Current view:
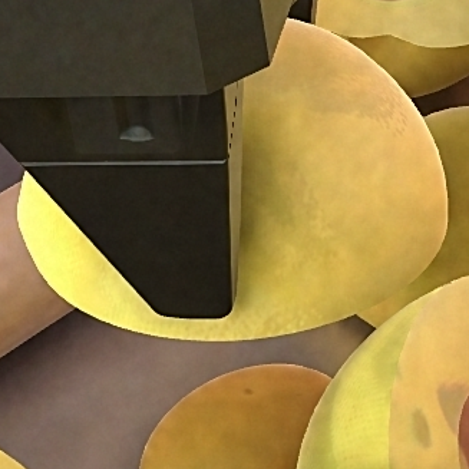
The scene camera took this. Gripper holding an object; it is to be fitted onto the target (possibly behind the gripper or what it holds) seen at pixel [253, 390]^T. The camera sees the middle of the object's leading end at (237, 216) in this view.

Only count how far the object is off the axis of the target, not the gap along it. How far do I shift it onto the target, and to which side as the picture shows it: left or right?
3.1 mm to the right
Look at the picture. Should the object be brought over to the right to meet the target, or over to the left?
right
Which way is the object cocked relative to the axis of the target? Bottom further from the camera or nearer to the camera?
further
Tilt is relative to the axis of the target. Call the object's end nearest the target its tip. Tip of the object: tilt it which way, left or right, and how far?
4° to the right
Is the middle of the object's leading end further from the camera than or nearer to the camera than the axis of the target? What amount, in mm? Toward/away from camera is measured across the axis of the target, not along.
nearer, 0.5 mm
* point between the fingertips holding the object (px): (232, 190)
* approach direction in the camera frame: [-0.04, 0.82, 0.57]
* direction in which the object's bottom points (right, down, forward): [-0.11, 0.78, 0.61]
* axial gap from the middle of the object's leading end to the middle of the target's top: 32.4 mm
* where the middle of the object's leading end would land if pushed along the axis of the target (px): (234, 391)
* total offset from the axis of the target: 3.1 mm
